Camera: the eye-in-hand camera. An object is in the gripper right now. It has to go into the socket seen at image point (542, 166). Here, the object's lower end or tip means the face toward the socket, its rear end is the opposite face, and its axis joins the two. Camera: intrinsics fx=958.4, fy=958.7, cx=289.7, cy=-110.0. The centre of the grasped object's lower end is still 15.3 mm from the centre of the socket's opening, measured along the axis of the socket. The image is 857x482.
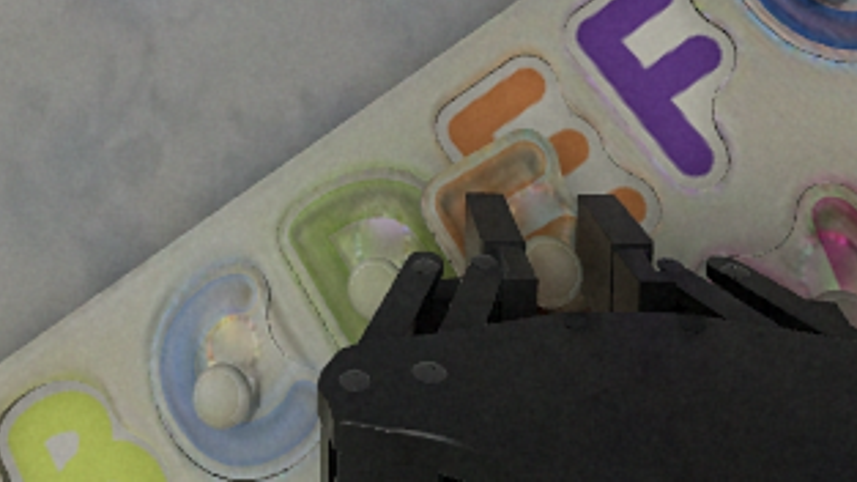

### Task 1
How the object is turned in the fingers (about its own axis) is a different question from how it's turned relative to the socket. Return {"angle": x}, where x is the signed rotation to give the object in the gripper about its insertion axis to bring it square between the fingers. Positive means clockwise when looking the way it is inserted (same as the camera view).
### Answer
{"angle": 31.2}
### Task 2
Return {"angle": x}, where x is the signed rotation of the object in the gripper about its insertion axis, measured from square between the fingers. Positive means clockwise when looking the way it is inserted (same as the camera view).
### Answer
{"angle": -31.2}
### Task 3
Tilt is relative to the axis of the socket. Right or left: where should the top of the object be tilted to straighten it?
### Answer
left
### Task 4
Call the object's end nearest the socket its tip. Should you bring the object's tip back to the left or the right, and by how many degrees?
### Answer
The right, 15.3°
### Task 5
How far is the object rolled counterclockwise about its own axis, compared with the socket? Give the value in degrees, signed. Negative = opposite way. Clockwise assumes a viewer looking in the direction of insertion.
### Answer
-3.6
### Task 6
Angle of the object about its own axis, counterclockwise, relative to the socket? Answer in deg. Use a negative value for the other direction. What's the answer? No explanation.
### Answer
-3.6
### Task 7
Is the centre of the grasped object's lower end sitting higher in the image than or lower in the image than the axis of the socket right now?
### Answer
lower
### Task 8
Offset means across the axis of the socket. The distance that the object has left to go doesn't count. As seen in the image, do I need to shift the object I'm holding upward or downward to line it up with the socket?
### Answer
upward
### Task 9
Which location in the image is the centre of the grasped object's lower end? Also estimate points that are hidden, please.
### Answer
[536, 256]
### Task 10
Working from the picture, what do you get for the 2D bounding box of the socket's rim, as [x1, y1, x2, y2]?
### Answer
[420, 38, 676, 306]
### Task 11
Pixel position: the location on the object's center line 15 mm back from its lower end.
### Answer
[554, 251]
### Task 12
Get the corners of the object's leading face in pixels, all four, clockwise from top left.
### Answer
[407, 193], [529, 116], [671, 323], [543, 414]
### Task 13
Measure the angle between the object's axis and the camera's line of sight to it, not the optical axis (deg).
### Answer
13.3 degrees
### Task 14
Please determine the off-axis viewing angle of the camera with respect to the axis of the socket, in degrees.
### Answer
4.3 degrees
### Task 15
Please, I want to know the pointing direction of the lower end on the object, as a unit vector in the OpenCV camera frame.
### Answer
[0.01, 0.42, 0.91]
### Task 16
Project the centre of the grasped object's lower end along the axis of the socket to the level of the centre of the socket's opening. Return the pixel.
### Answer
[539, 255]
